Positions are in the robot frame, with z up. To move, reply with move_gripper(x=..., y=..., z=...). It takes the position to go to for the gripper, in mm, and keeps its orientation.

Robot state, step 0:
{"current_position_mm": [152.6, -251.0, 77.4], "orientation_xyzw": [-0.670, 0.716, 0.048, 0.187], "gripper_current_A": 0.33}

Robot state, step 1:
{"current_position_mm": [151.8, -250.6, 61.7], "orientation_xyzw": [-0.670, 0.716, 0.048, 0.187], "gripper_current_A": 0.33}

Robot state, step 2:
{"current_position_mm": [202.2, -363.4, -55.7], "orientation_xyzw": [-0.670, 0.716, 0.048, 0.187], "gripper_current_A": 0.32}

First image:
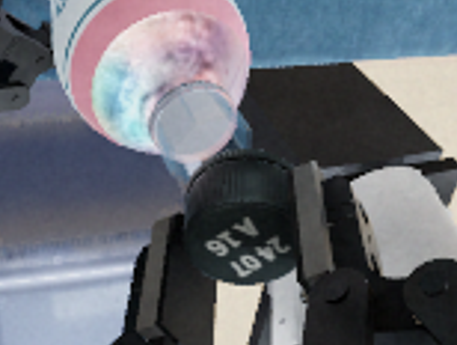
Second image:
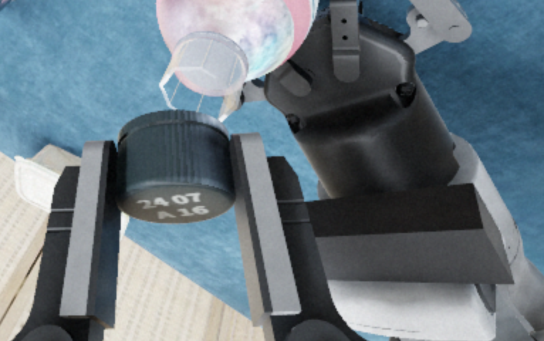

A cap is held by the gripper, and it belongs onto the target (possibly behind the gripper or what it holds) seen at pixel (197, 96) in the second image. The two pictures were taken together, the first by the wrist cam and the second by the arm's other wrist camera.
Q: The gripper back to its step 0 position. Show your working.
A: Now at [202.2, -363.4, -55.7]
Move by [-49.6, 112.4, 133.1]
x: 202.2 - 49.6 = 152.6
y: -363.4 + 112.4 = -251.0
z: -55.7 + 133.1 = 77.4
Final answer: move_gripper(x=152.6, y=-251.0, z=77.4)
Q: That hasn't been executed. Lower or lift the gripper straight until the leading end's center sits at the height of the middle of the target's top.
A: move_gripper(x=202.2, y=-363.4, z=-75.1)
